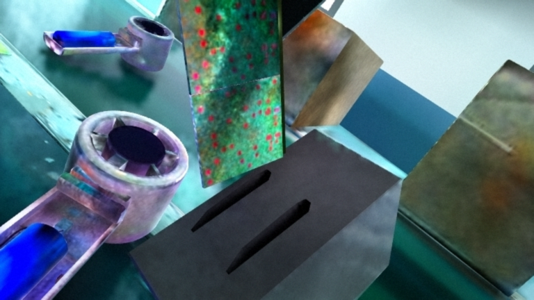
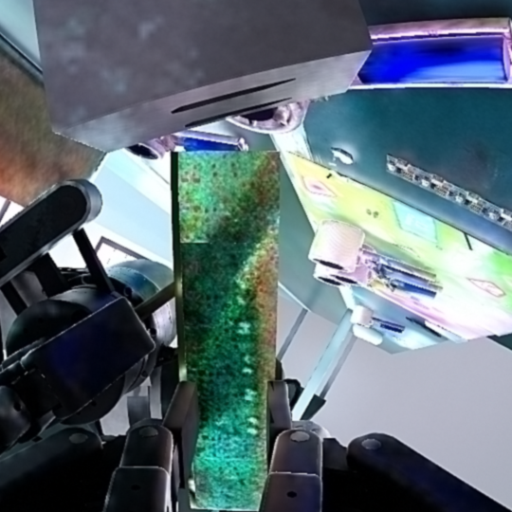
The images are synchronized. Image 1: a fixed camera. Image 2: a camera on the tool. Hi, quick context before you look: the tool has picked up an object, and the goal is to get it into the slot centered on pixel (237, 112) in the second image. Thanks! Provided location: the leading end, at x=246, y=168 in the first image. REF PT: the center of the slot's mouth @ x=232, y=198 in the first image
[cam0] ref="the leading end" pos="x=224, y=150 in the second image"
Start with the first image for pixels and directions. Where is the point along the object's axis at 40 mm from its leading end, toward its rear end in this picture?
x=236, y=41
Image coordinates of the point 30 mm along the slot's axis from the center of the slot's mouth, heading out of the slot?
x=211, y=130
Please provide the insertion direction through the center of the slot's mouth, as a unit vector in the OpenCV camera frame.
[0.13, 0.74, 0.66]
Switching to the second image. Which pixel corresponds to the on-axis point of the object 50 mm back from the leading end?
x=225, y=305
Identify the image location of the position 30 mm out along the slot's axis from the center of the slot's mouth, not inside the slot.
x=260, y=204
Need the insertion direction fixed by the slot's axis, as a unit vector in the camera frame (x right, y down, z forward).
[-0.24, -0.97, -0.09]
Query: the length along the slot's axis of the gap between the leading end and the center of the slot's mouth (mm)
11 mm
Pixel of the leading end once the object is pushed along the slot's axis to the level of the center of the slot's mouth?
x=215, y=115
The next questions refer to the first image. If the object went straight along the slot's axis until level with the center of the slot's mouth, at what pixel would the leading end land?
x=252, y=191
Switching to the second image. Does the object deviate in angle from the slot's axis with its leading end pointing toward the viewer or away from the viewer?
toward
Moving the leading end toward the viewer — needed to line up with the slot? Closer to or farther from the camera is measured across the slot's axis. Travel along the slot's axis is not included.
no
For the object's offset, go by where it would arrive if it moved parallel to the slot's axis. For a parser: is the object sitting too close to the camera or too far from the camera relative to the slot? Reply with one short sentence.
It is too close to the camera.
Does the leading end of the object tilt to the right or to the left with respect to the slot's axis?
right
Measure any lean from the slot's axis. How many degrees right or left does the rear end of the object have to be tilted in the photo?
14° right.
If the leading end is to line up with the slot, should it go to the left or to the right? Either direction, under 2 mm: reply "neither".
right
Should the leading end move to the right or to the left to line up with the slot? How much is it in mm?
right, 7 mm
